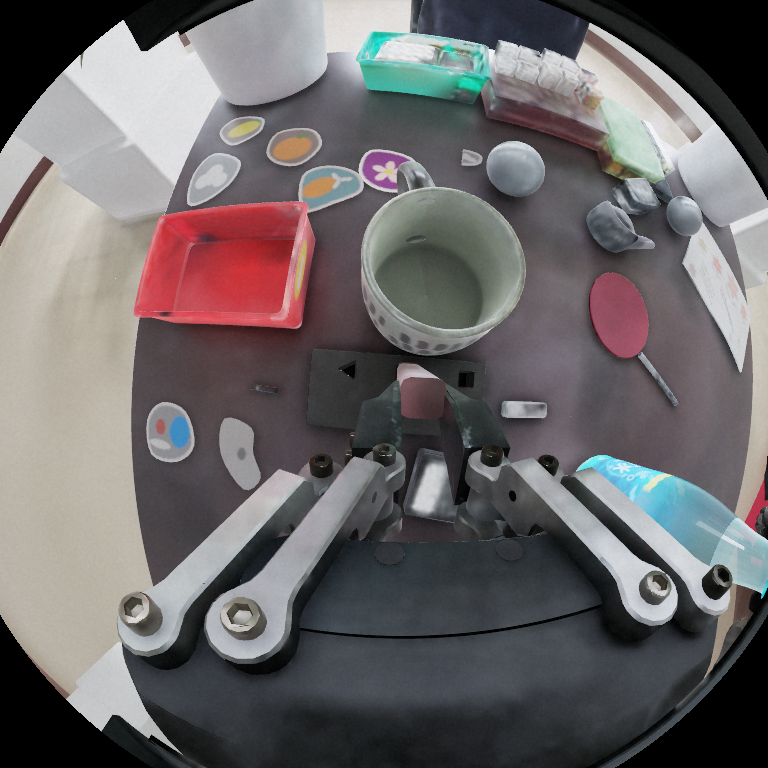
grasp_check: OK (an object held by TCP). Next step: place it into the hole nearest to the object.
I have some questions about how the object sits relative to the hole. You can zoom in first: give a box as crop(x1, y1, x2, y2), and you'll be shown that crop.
crop(340, 290, 440, 390)
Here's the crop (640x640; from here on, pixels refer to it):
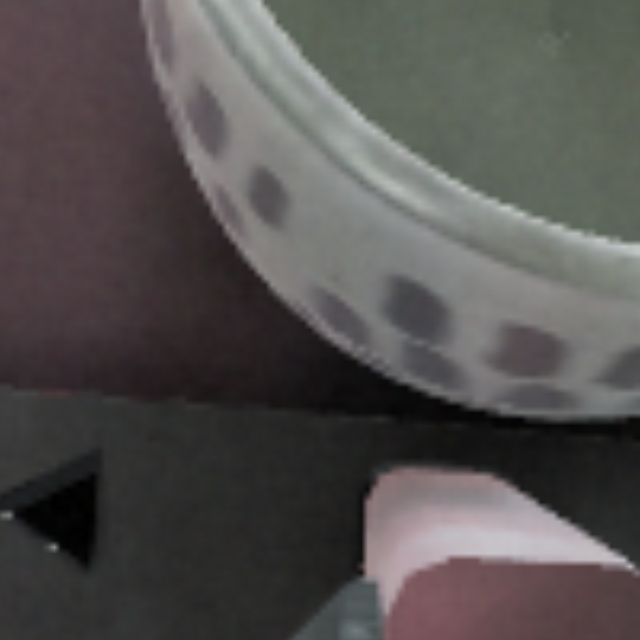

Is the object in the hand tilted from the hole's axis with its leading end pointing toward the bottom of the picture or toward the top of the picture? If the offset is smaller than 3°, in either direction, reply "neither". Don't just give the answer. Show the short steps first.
Leading end at (439,537)
50 mm back along its center line: (465,581)
If it were straight, that would be at (488,511)
The difference has a component of 70.7 px toward the bottom of the picture
At about 11.52 px/mm, that's 70.7 / 11.52 = 6.1 mm
Its rear end leans asin(6.1 / 50) = 7° that way, so its leading end points toward the top of the picture
So: up

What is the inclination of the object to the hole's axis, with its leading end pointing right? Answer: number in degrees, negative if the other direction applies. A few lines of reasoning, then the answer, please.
Leading end at (439,537)
50 mm back along its center line: (465,581)
If it were straight, that would be at (488,511)
The difference has a component of 22.9 px left
At about 11.45 px/mm, that's 22.9 / 11.45 = 2.0 mm
Its rear end leans asin(2.0 / 50) = 2° that way, so its leading end points right
So: 2

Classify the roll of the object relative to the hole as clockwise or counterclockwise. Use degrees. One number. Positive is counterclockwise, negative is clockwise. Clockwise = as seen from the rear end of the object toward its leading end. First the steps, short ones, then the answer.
Across its leading end, its midline runs from (365,533) to (512,541)
Matched to the hole, that would run from (365,531) to (512,543)
So it's rolled about 2° counterclockwise
So: 2

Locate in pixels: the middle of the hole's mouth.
(439,538)

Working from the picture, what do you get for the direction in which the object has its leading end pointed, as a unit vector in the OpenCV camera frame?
[0.03, -0.11, 0.99]

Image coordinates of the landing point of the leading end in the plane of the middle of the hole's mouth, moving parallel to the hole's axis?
(438,538)

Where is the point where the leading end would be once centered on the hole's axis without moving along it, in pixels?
(441,537)

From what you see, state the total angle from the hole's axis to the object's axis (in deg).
7°
